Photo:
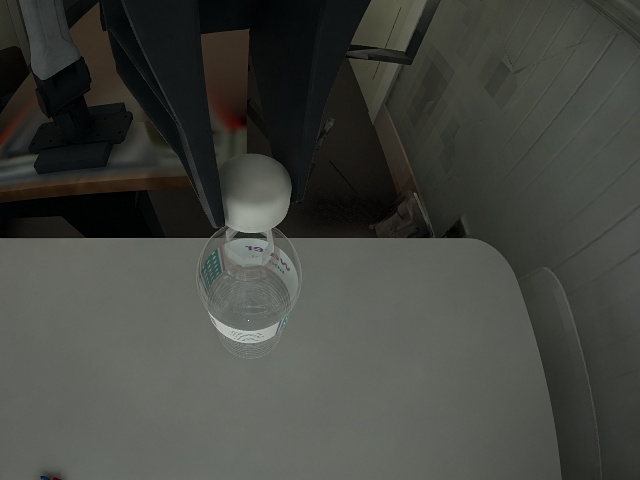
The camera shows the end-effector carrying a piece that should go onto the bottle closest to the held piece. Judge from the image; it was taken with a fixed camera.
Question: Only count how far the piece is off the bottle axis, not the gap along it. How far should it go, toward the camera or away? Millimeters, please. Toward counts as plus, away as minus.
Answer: -3.4 mm
